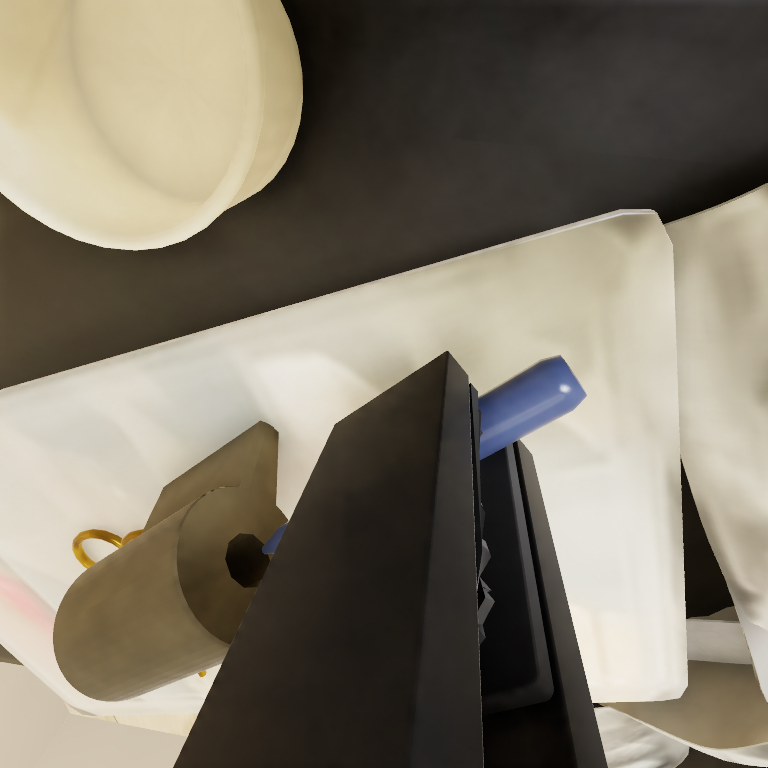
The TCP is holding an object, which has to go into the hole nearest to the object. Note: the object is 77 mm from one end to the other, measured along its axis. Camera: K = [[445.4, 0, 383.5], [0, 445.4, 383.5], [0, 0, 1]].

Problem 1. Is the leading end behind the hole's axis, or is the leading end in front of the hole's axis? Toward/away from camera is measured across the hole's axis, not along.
Behind

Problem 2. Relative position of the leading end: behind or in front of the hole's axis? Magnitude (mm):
Behind, 3.7 mm

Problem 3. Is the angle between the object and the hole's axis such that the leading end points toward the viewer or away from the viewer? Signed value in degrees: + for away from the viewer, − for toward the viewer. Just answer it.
1

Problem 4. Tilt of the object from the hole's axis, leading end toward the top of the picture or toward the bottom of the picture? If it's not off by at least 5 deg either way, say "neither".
neither

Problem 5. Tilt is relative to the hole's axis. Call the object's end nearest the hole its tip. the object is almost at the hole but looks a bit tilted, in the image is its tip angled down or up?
its tip is angled down.
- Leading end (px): (265, 550)
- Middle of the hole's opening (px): (248, 559)
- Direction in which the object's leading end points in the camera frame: [-0.76, 0.52, 0.39]
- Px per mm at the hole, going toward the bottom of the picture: 4.5
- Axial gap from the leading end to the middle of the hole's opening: 2.0 mm
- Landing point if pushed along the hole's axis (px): (259, 553)
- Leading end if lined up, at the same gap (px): (254, 556)
